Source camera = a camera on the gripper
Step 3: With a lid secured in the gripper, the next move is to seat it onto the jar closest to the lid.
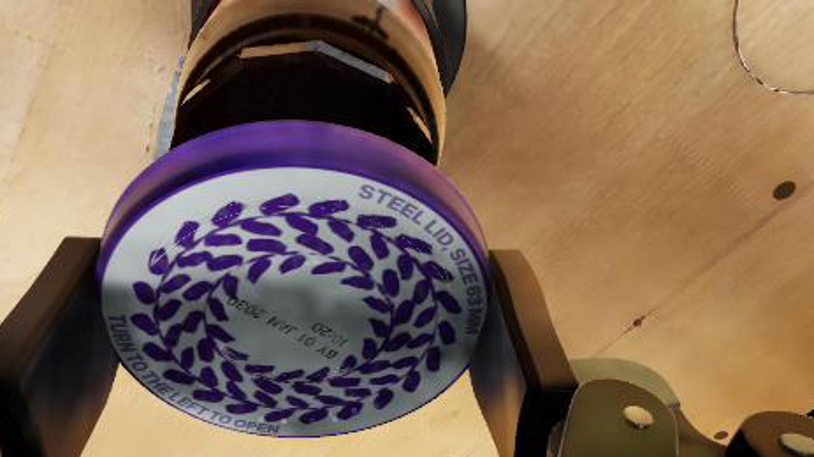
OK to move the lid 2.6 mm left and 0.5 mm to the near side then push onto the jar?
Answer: Not yet. Swing the lid's back end 4 deg left and 6 deg to the near side, pivoting on its leading end. Then make that move, and push it straight on.
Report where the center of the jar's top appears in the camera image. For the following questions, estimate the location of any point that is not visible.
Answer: (301, 190)
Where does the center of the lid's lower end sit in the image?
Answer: (300, 292)
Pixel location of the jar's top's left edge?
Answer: (164, 166)
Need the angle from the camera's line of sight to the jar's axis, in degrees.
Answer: 28
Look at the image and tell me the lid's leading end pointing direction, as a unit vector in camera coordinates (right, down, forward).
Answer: [-0.05, -0.71, 0.70]
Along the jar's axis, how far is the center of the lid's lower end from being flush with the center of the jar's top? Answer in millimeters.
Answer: 37.1 mm
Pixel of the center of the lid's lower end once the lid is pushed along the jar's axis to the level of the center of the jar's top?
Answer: (313, 194)
